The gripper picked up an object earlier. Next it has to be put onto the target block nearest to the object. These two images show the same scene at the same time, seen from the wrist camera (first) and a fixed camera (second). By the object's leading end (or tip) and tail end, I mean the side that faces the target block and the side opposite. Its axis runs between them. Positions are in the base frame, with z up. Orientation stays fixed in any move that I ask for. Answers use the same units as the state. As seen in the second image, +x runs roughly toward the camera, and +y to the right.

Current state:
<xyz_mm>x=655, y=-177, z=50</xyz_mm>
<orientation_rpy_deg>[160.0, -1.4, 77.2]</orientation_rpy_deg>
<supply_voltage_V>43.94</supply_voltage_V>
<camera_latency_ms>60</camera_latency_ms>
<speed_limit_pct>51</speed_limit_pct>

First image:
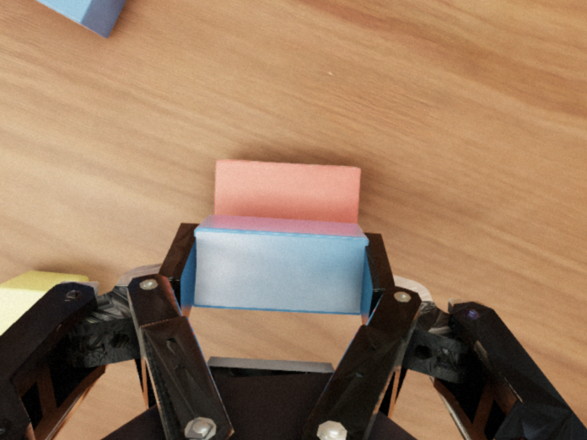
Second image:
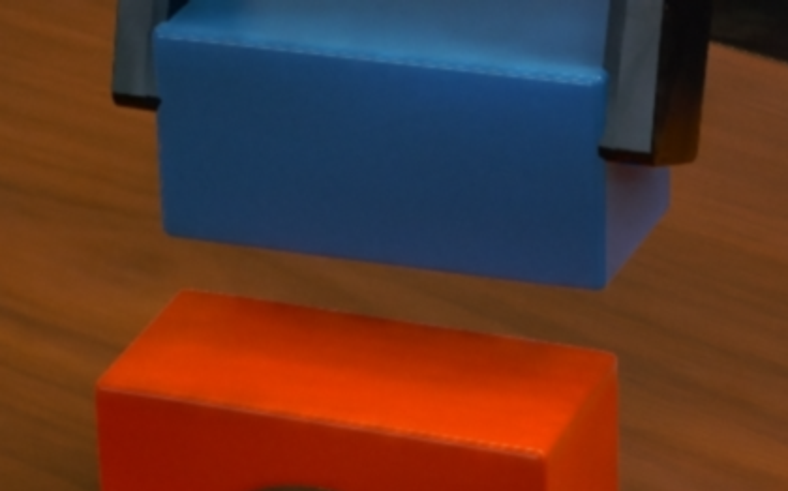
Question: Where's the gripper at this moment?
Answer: x=655, y=-177, z=50

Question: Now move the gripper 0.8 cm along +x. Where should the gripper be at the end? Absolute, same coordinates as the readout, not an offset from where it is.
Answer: x=663, y=-177, z=50
